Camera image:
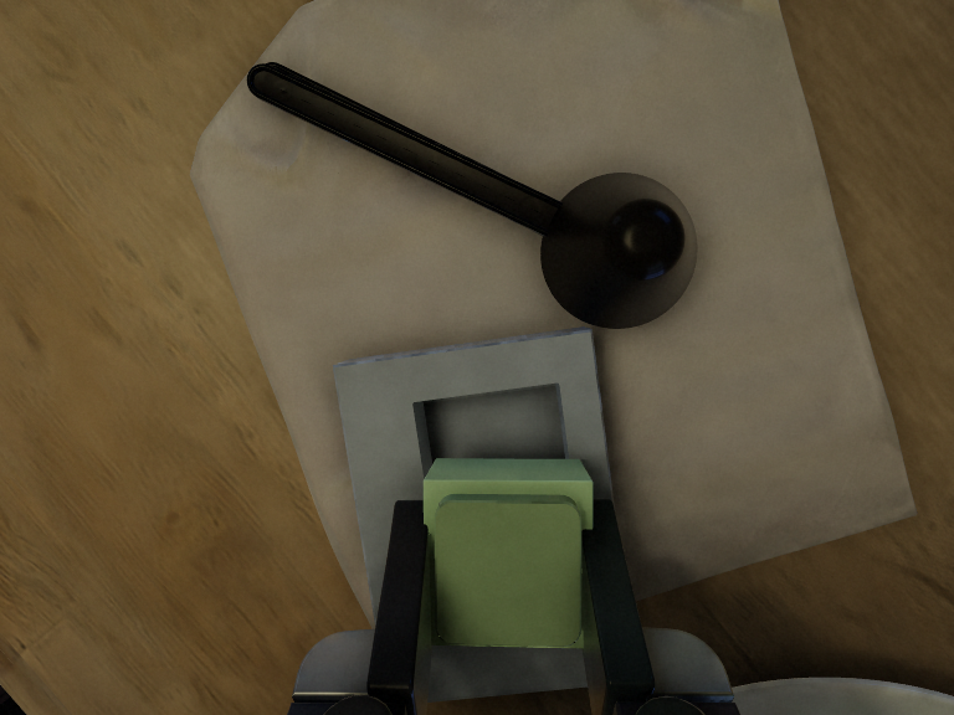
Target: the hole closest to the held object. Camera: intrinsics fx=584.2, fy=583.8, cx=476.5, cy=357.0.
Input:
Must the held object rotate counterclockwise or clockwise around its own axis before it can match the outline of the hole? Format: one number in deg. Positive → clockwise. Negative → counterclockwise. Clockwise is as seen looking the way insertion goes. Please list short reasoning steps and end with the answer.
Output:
Across its leading end, its midline runs from [435, 529] to [580, 531]
Matched to the hole, that would run from [436, 538] to [579, 521]
So it's rolled about 8° clockwise
Answer: -8
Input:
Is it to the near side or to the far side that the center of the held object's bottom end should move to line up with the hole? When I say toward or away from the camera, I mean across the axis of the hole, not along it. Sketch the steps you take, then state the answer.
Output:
Leading end at [507, 530], hole at [495, 464]
Gap along the axis ≈ 4.4 mm
Pushed straight in, it lands at [507, 522]
Its miss has a component of 57.1 px to the far side
Scale that way ≈ 4.29 px/mm
Offset = 57.1 / 4.29 = 13.3 mm
Answer: Near side
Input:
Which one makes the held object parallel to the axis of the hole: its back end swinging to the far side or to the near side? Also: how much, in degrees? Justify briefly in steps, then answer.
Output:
Leading end at [507, 530]
20 mm back along its center line: [507, 565]
If it were straight, that would be at [507, 571]
The difference has a component of 5.8 px to the near side
At about 5.16 px/mm, that's 5.8 / 5.16 = 1.1 mm
Its back end leans asin(1.1 / 20) = 3° that way, so its leading end points to the far side
Answer: Far side, 3°
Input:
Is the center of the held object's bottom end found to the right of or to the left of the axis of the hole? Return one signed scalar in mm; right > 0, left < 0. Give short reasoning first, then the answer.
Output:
Leading end at [507, 530], hole at [495, 464]
Gap along the axis ≈ 4.4 mm
Pushed straight in, it lands at [507, 522]
Its miss has a component of 14.6 px right
Scale that way ≈ 4.41 px/mm
Offset = 14.6 / 4.41 = 3.3 mm
Answer: 3.3
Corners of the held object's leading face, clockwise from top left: [435, 457], [580, 458], [580, 602], [436, 599]
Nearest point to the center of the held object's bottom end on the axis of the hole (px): [494, 470]
